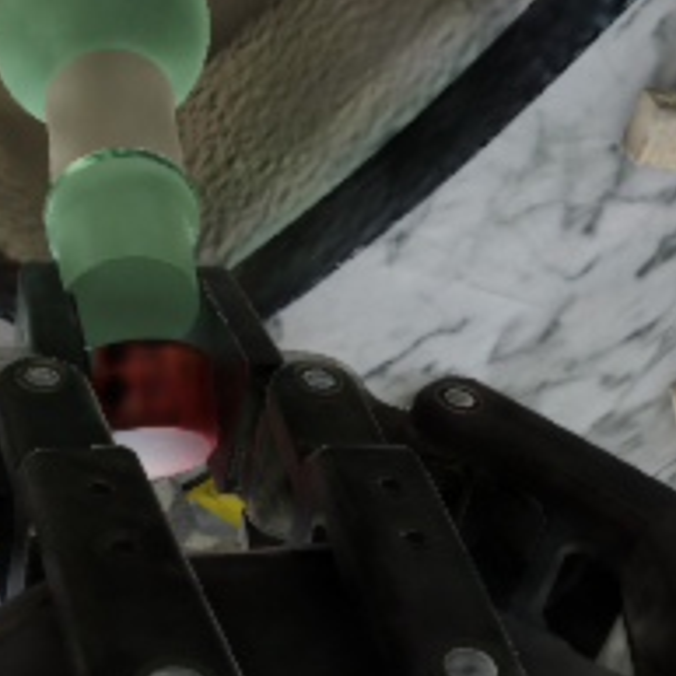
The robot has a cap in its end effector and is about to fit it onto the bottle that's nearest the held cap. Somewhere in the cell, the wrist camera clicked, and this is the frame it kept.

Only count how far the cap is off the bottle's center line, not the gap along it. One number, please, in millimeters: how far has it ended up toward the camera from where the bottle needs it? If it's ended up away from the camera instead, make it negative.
-6.4 mm
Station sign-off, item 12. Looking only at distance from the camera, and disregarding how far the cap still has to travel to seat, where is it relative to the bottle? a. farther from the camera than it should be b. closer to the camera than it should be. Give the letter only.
a
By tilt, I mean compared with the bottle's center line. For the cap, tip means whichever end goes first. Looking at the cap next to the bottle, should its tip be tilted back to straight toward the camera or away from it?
Its tip should be tilted back away from the camera.
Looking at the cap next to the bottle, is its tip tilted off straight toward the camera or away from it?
Its tip is tilted off toward the camera.
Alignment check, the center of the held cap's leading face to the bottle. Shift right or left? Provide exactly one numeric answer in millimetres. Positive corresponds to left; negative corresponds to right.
0.0
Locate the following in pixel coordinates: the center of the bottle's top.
x=129, y=310
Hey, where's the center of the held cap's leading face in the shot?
x=134, y=374
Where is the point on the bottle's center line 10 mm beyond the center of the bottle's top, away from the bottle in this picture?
x=133, y=358
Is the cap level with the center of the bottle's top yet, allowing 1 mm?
no
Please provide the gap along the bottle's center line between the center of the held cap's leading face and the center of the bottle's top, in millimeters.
7.4 mm
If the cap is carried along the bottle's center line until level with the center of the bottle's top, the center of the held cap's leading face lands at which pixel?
x=131, y=339
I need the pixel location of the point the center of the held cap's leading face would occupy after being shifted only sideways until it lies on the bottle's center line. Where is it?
x=132, y=345
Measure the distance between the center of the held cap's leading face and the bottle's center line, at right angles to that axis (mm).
6.4 mm
